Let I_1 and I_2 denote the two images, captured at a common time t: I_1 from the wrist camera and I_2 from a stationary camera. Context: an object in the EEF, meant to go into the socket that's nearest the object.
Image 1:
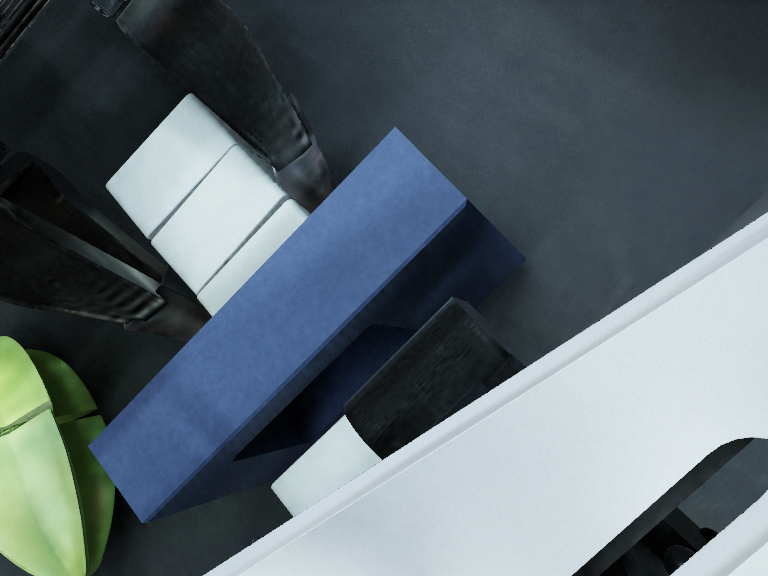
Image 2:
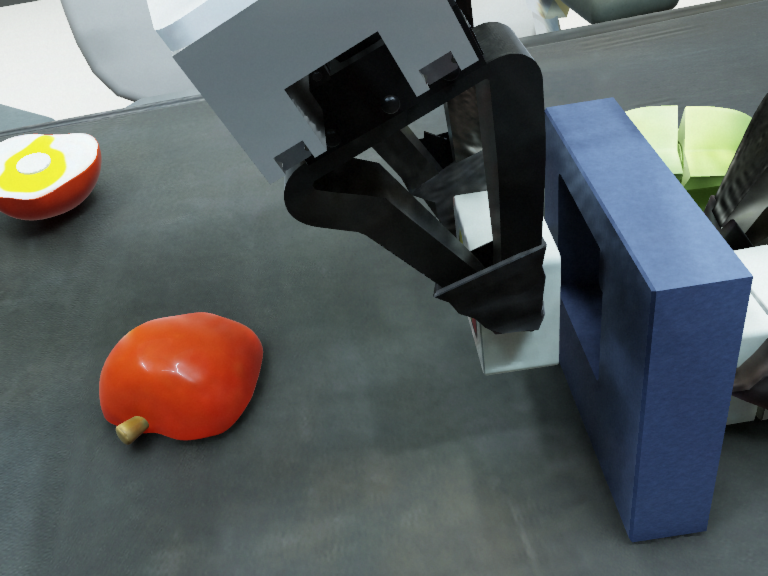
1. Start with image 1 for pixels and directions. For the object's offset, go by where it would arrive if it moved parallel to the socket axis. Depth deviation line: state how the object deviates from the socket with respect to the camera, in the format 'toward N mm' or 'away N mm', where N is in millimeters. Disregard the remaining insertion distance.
toward 3 mm
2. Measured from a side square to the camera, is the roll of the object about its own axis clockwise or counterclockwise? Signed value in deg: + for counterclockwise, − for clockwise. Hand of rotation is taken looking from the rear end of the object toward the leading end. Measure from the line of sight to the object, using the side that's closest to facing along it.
18.1
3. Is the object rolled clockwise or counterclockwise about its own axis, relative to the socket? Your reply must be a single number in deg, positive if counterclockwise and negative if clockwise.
0.5
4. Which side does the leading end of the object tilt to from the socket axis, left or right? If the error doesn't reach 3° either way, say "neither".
neither
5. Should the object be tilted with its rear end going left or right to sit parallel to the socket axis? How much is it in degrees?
right, 0.6°
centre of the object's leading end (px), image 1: (360, 422)
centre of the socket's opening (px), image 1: (336, 390)
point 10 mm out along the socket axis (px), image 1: (363, 423)
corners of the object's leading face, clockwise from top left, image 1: (266, 488), (392, 367), (439, 366), (335, 465)
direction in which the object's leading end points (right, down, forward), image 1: [-0.64, -0.71, 0.29]
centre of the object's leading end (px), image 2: (543, 273)
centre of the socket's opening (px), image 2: (578, 275)
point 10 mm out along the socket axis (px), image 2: (542, 280)
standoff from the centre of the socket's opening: 10 mm
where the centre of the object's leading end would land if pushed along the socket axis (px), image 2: (578, 267)
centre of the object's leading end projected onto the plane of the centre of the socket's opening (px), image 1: (332, 389)
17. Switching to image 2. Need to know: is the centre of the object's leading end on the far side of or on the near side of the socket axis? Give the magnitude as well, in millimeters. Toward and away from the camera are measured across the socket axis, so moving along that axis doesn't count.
near side, 2 mm
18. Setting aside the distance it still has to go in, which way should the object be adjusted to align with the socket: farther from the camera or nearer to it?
Farther
